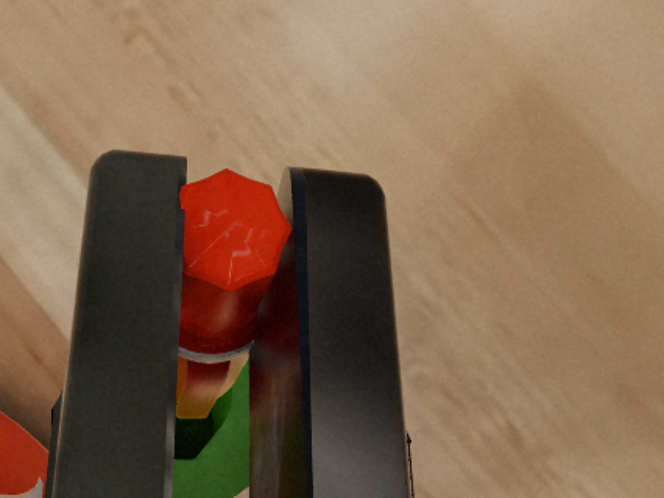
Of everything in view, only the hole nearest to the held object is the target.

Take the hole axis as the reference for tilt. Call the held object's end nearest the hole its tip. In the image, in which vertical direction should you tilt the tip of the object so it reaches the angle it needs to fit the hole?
Down
